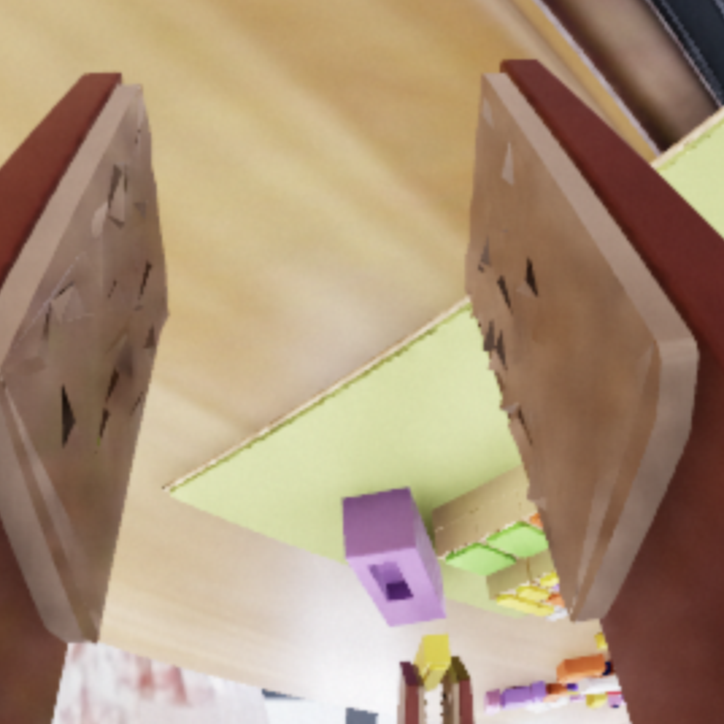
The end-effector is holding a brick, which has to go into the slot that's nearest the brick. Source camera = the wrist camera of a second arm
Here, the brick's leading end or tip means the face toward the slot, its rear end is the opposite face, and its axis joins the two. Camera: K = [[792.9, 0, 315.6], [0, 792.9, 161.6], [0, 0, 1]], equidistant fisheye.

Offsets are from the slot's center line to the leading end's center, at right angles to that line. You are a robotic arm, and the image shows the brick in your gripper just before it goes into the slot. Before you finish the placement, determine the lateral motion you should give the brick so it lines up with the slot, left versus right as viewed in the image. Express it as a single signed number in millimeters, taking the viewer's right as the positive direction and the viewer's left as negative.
-10 mm

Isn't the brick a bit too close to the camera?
No
